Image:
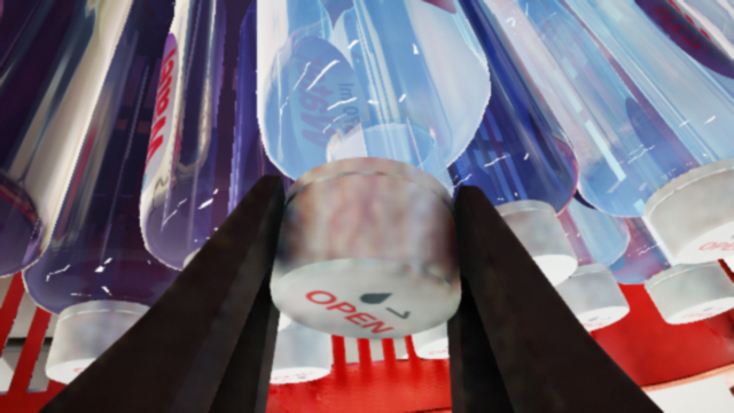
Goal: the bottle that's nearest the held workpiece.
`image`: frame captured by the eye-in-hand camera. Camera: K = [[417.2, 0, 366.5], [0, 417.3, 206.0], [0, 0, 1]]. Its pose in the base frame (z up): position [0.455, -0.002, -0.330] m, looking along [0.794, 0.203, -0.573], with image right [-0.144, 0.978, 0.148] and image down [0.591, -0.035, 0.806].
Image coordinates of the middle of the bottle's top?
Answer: (395, 210)
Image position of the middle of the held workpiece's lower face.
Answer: (369, 213)
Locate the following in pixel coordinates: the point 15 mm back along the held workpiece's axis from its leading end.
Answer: (365, 283)
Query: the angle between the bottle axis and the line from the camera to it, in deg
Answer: 56°
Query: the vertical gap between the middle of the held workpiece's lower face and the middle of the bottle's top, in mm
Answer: 6 mm
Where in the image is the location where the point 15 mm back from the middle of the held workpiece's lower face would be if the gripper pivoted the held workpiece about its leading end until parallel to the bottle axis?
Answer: (382, 284)
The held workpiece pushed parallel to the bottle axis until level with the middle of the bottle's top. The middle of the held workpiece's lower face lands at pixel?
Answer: (364, 190)
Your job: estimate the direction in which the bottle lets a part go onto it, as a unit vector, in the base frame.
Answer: [0.00, 0.00, -1.00]
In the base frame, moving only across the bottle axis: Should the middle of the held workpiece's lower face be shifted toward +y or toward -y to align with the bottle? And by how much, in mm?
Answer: +y, 8 mm
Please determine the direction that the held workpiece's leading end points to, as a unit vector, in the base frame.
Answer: [0.00, 0.19, -0.98]
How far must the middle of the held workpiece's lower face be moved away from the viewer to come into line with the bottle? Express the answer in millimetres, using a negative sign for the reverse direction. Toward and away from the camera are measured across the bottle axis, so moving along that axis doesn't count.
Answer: 9
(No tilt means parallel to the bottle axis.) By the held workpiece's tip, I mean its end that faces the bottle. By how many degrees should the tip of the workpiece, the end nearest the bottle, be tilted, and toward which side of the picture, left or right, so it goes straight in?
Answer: 10° to the left
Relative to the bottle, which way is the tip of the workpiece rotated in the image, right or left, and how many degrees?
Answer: Right, 10 degrees
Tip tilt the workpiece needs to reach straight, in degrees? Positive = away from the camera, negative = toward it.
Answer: -3°
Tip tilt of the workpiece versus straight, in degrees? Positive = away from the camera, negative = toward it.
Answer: +3°
